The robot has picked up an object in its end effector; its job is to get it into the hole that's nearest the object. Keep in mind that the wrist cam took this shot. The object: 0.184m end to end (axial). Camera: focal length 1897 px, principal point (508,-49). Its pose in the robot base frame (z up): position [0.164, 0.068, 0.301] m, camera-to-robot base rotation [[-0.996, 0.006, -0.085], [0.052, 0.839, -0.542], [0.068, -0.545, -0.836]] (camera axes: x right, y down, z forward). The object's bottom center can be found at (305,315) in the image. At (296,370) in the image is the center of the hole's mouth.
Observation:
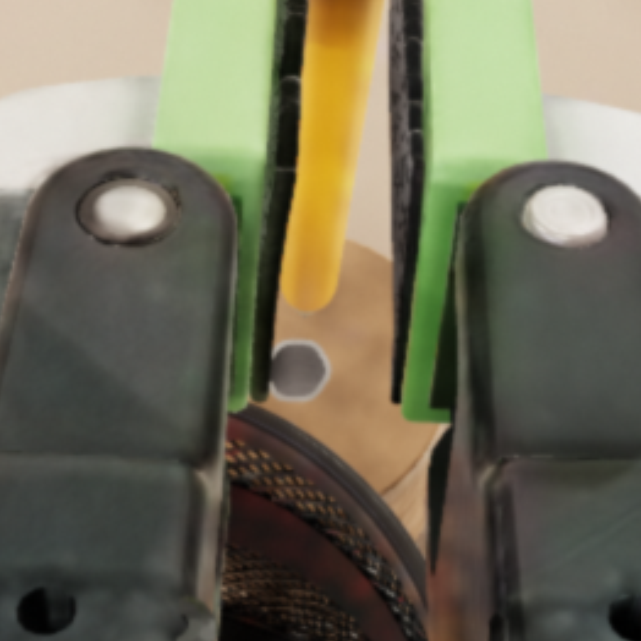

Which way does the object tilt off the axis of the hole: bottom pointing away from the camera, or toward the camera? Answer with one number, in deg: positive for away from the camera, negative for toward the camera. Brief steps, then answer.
If it were straight, the object would be seen about 22° from end-on
It's seen about 13° from end-on
Its top leans 22 - 13 = 9° toward the camera, so its bottom points away from the camera
So: +9
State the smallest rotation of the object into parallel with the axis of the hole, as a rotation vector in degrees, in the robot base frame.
[9, 3, 0]
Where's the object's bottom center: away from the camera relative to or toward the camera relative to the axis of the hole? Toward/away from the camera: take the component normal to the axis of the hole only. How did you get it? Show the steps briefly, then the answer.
Bottom at (305,315), hole at (296,370)
Gap along the axis ≈ 3.0 mm
Pushed straight in, it lands at (305,323)
Its miss has a component of 45.7 px away from the camera
Scale that way ≈ 6.67 px/mm
Offset = 45.7 / 6.67 = 6.9 mm
So: Away
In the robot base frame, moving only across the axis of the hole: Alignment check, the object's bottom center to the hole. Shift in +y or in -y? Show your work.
Move right ≈ -1.7 mm, along [-1.00, -0.07, 0.00]
Move away from the camera ≈ -6.9 mm, along [0.07, -1.00, 0.00]
y: -1.7 × -0.07 + -6.9 × -1.0 = 7.0 mm
So: +y
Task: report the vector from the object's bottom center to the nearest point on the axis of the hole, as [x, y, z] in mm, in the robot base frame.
[1.2, 6.9, 0.0]
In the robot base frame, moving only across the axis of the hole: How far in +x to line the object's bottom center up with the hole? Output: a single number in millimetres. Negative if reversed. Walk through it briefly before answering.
Move right ≈ -1.7 mm, along [-1.00, -0.07, 0.00]
Move away from the camera ≈ -6.9 mm, along [0.07, -1.00, 0.00]
x: -1.7 × -1.0 + -6.9 × 0.07 = 1.2 mm
So: +1.2
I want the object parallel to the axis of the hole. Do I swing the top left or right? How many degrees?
Left, 2°
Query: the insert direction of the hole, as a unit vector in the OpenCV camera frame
[-0.07, 0.54, 0.84]
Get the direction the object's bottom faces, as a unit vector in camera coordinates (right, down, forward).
[-0.12, 0.40, 0.91]
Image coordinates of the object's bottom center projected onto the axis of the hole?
(296,362)
